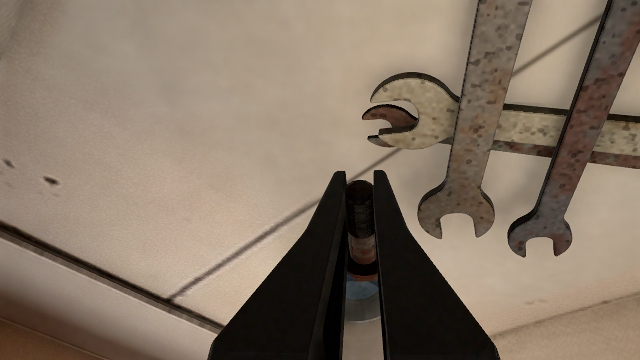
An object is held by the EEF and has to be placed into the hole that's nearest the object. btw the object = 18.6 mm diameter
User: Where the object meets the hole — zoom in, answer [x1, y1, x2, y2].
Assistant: [260, 150, 440, 330]
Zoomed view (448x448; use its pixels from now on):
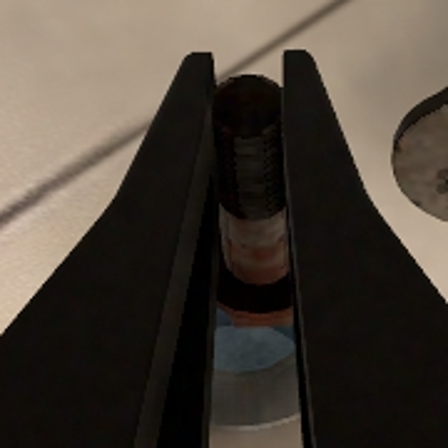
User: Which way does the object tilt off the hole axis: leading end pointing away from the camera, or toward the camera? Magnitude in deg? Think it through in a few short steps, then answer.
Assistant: If it were straight, the object would be seen about 32° from end-on
It's seen about 31° from end-on
Its tail end leans 32 - 31 = 1° toward the camera, so its leading end points away from the camera
=> Away, 1 deg
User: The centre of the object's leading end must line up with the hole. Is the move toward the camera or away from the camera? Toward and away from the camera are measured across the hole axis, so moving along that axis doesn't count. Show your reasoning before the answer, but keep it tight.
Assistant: Leading end at [262, 287], hole at [238, 304]
Gap along the axis ≈ 7.1 mm
Pushed straight in, it lands at [263, 312]
Its miss has a component of 9.9 px toward the camera
Scale that way ≈ 5.83 px/mm
Offset = 9.9 / 5.83 = 1.7 mm
=> Away
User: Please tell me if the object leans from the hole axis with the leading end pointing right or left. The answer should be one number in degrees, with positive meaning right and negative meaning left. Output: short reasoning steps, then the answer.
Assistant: Leading end at [262, 287]
30 mm back along its center line: [252, 166]
If it were straight, that would be at [256, 162]
The difference has a component of 4.2 px left
At about 7.83 px/mm, that's 4.2 / 7.83 = 0.5 mm
Its tail end leans asin(0.5 / 30) = 1° that way, so its leading end points right
=> 1
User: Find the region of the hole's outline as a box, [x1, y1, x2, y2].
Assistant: [163, 241, 313, 371]
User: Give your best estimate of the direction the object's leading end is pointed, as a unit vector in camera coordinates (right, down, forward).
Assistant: [0.11, 0.64, 0.76]
